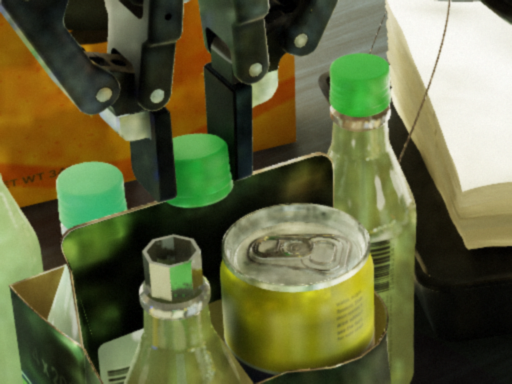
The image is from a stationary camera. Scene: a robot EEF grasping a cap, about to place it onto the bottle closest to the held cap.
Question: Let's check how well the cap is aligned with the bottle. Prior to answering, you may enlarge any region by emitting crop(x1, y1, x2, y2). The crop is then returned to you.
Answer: crop(120, 110, 290, 280)
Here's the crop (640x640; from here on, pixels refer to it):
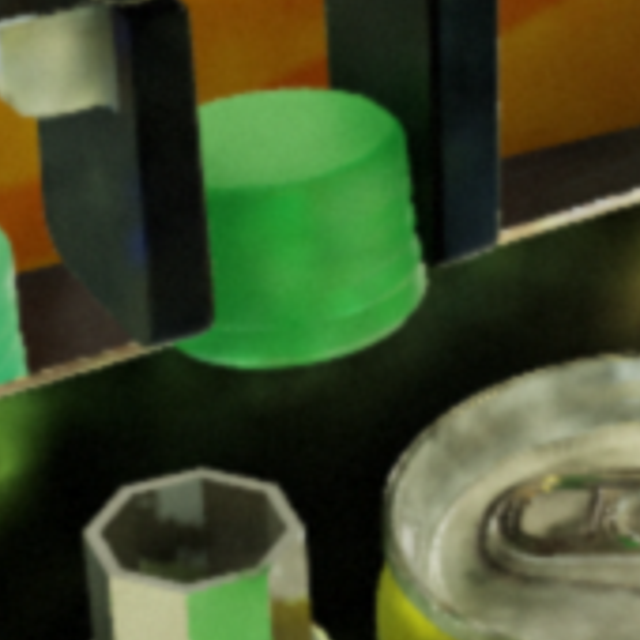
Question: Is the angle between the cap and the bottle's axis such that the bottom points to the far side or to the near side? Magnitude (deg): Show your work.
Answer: If it were straight, the cap would be seen about 58° from end-on
It's seen about 66° from end-on
Its upper end leans 66 - 58 = 8° to the far side, so its bottom points to the near side
Answer: 8° to the near side
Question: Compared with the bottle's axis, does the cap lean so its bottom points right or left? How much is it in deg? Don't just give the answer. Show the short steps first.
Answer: Bottom at (290, 315)
10 mm back along its center line: (277, 217)
If it were straight, that would be at (283, 224)
The difference has a component of 6.0 px left
At about 10.84 px/mm, that's 6.0 / 10.84 = 0.6 mm
Its upper end leans asin(0.6 / 10) = 3° that way, so its bottom points right
Answer: 3° right
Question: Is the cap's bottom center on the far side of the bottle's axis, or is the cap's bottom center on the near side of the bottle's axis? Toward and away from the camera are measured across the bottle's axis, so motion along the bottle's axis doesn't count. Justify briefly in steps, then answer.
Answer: Bottom at (290, 315), bottle at (193, 530)
Gap along the axis ≈ 18.6 mm
Pushed straight on, it lands at (302, 481)
Its miss has a component of 40.6 px to the far side
Scale that way ≈ 5.96 px/mm
Offset = 40.6 / 5.96 = 6.8 mm
Answer: far side
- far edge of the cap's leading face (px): (286, 261)
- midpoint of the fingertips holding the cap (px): (279, 251)
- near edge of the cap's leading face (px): (294, 372)
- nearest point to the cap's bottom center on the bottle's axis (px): (179, 364)
